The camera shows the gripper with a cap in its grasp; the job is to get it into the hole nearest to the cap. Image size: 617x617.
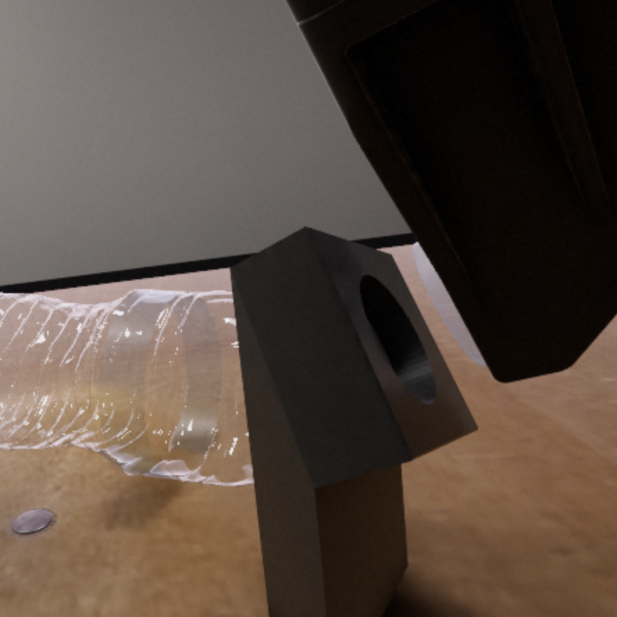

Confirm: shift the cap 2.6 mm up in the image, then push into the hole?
Not yet. That move goes the wrong way. Shift the cap 2.6 mm down in the image. Then guide it straight in.
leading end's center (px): (450, 302)
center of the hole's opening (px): (398, 336)
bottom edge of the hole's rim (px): (433, 403)
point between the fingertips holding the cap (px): (517, 322)
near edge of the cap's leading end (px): (435, 307)
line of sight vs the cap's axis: 78.7 deg
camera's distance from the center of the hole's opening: 14.9 cm
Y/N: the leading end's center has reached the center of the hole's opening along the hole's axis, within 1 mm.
no
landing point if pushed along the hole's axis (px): (392, 326)
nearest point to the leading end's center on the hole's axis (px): (457, 313)
